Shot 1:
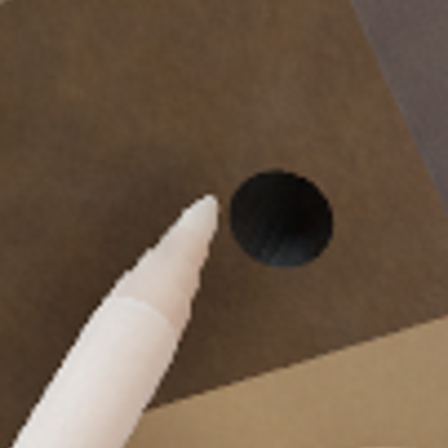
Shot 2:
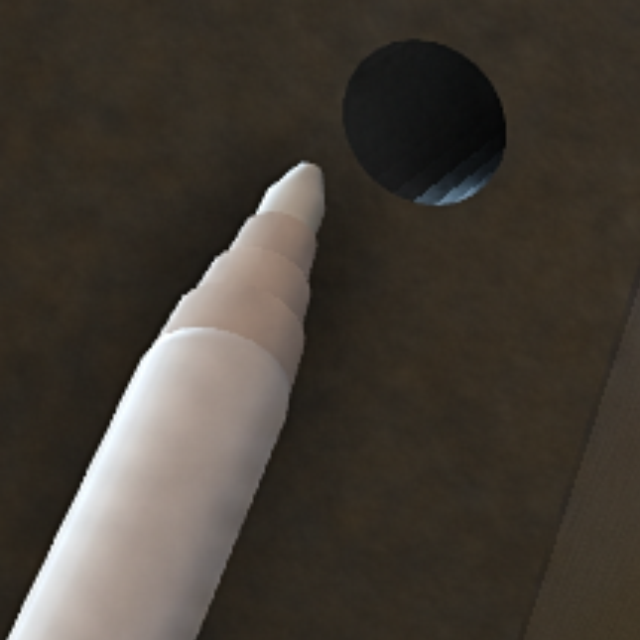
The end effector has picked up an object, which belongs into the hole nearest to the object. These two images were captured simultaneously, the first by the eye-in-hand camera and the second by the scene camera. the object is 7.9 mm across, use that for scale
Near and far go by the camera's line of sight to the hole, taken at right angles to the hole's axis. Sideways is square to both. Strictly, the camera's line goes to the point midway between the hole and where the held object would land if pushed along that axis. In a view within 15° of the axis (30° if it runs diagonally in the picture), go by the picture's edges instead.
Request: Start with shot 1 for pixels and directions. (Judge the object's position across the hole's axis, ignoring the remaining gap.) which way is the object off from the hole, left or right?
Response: left
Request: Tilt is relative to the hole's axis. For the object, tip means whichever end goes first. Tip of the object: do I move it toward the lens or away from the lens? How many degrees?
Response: Away from the lens, 23°
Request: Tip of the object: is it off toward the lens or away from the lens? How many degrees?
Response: Toward the lens, 23°
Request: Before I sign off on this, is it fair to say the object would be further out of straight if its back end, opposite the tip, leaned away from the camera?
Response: Yes
